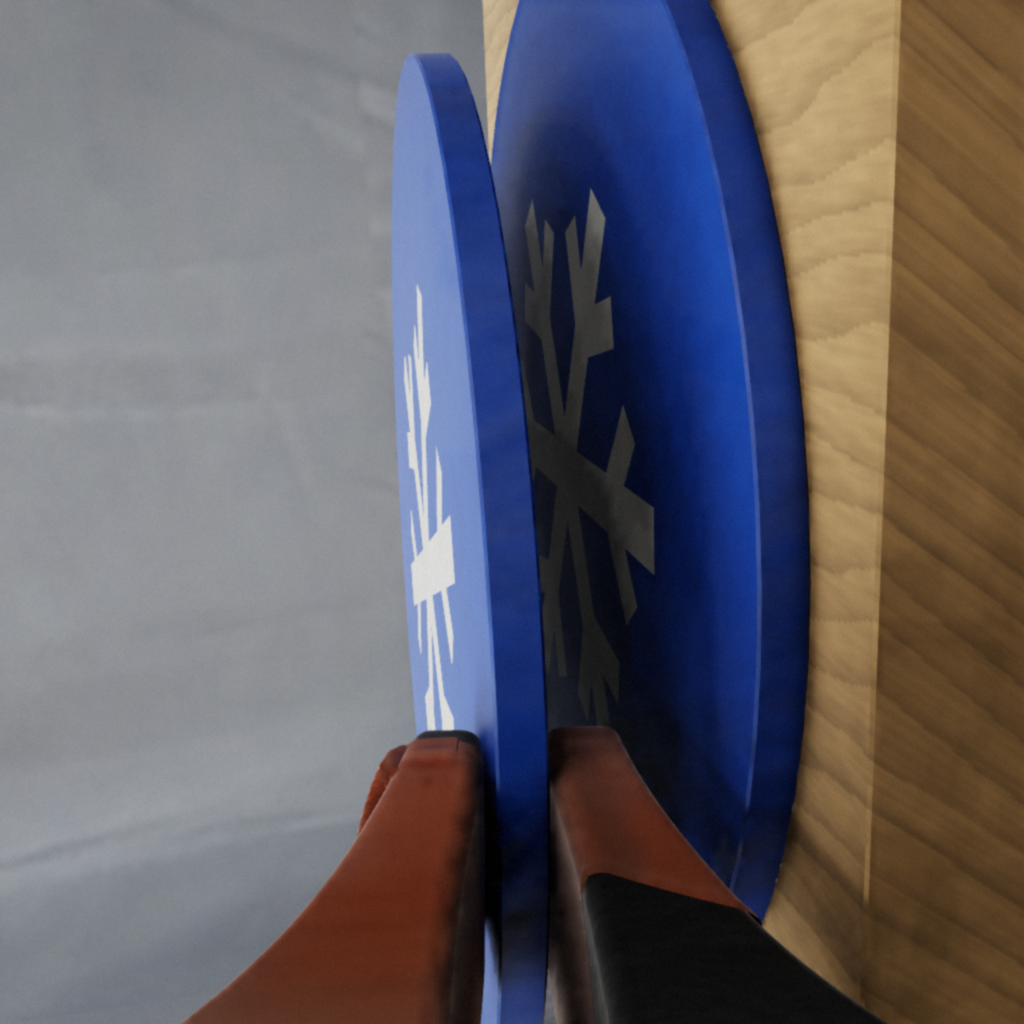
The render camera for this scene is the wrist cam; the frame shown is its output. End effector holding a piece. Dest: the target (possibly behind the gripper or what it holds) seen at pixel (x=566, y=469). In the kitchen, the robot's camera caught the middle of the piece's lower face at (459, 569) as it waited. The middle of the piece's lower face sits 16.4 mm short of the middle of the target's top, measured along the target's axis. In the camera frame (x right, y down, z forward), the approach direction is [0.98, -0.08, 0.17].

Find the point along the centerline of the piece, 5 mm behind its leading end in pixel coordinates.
(427, 571)

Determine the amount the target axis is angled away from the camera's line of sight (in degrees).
77°

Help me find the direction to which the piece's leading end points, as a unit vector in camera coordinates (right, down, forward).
[0.99, -0.06, 0.15]

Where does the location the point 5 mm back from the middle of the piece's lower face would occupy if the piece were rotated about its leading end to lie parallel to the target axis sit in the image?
(427, 572)

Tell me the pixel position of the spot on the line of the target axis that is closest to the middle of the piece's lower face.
(458, 477)

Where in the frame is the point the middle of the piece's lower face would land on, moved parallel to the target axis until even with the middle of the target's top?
(562, 560)

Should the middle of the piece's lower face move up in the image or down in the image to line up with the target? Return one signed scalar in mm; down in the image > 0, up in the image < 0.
-13.9

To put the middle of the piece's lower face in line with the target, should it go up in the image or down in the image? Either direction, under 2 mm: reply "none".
up

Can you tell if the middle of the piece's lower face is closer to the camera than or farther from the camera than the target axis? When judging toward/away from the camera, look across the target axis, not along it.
farther

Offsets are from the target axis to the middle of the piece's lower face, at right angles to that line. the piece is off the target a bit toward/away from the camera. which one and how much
away, 8.2 mm

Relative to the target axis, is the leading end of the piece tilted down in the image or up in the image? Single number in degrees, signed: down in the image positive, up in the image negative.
1

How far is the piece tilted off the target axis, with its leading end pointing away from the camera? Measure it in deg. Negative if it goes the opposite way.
-1

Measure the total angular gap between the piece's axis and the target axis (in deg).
2°
